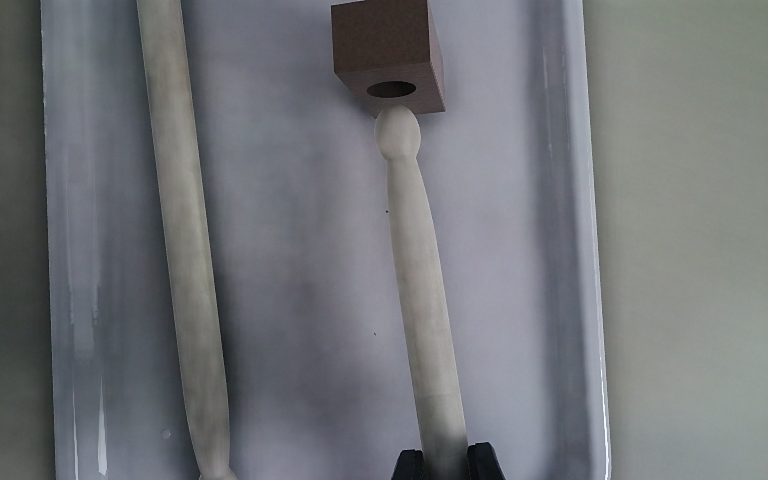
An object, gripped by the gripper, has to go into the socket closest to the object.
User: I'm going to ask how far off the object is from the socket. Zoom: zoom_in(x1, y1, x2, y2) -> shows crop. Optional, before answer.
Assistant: zoom_in(300, 70, 500, 270)
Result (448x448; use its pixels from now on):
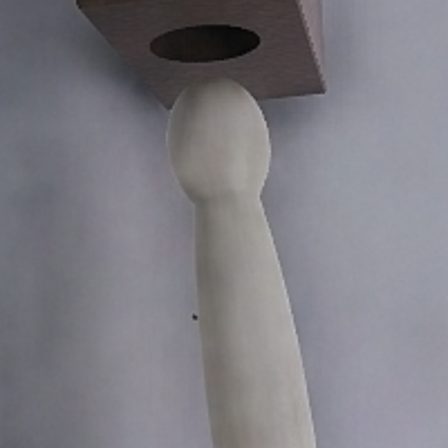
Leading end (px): [207, 77]
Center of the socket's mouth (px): [204, 44]
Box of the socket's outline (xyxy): [149, 25, 260, 62]
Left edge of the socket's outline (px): [149, 48]
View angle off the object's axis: 72°
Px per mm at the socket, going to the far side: 2.4
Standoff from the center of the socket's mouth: 4.0 mm
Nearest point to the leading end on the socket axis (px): [206, 72]
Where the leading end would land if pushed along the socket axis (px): [206, 49]
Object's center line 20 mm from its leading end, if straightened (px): [215, 219]
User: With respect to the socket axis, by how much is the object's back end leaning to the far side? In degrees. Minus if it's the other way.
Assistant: -1
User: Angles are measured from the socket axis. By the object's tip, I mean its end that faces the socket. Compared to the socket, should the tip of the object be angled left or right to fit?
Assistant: Right.
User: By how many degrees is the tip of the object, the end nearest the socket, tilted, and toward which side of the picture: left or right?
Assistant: 6° to the left
